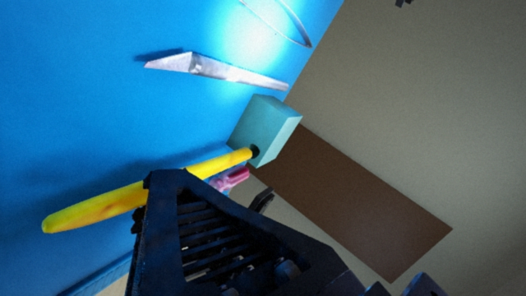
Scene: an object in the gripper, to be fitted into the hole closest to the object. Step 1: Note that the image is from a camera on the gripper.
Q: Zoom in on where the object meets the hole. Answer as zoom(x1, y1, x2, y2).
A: zoom(180, 100, 280, 200)
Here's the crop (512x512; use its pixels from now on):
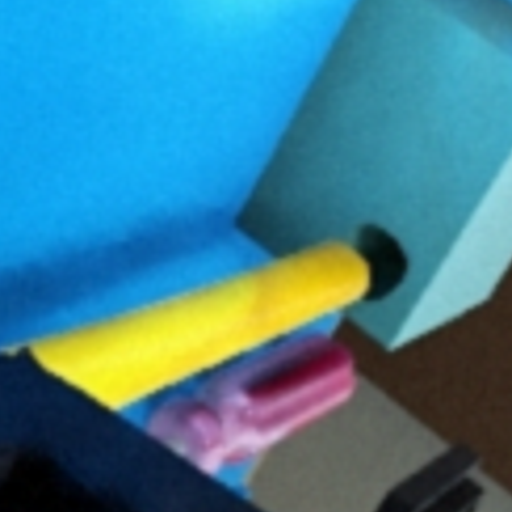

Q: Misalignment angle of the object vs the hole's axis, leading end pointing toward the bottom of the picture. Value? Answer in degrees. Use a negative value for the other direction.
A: -1

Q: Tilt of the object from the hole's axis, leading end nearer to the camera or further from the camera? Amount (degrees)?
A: Nearer, 10°

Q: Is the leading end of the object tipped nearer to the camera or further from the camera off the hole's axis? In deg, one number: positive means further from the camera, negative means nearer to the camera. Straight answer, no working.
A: -10

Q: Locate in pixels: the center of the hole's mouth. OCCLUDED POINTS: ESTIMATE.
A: [370, 262]

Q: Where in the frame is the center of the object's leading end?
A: [350, 267]

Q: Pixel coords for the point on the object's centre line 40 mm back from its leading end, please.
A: [138, 350]

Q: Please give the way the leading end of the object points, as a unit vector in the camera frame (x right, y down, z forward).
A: [0.54, -0.21, 0.82]

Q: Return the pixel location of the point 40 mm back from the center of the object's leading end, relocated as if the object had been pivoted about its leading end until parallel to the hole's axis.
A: [183, 327]

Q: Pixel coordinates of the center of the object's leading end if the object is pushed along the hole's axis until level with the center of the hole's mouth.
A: [371, 260]

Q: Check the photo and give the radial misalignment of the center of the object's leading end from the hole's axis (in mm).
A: 0 mm
